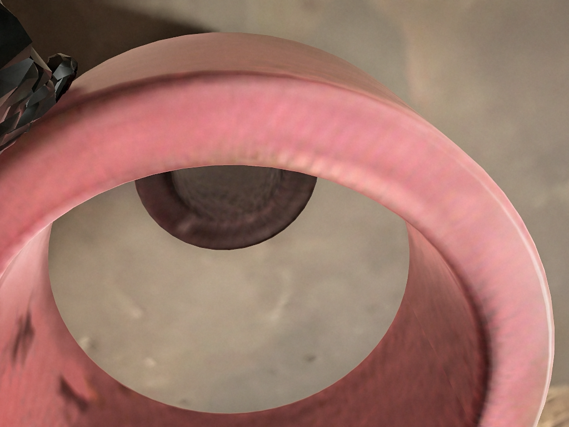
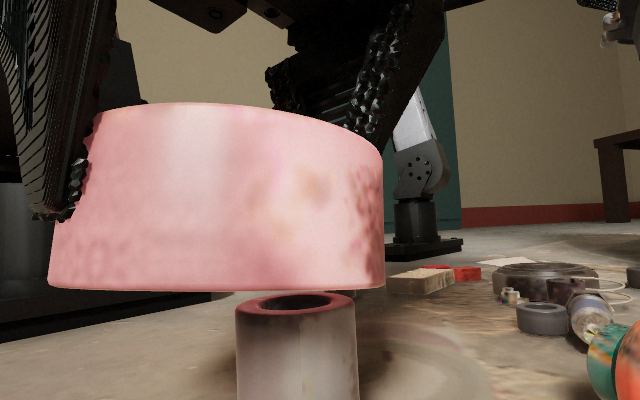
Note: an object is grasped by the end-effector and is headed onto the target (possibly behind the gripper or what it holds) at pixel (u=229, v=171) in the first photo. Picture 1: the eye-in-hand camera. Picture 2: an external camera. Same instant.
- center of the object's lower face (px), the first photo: (233, 272)
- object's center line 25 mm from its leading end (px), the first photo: (233, 383)
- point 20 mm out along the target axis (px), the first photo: (247, 240)
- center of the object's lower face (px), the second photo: (231, 284)
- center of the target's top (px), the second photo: (295, 301)
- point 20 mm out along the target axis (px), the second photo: (291, 216)
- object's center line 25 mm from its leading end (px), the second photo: (237, 179)
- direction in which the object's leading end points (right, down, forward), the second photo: [-0.01, 0.98, -0.19]
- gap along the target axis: 4.9 mm
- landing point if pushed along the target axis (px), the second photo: (232, 306)
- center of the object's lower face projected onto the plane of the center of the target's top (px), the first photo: (230, 255)
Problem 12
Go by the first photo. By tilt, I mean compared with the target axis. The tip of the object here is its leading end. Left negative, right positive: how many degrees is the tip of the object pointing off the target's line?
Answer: 5°
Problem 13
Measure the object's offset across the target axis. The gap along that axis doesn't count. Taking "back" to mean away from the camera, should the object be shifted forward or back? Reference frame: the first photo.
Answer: forward
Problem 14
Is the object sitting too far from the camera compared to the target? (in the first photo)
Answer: Yes
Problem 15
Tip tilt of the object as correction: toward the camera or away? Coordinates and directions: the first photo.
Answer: As correction, the tip should be tilted 5° toward the camera.
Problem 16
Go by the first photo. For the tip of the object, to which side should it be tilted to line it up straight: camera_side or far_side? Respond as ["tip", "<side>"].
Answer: ["tip", "camera_side"]
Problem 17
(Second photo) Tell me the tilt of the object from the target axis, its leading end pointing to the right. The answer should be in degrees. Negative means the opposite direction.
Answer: -4
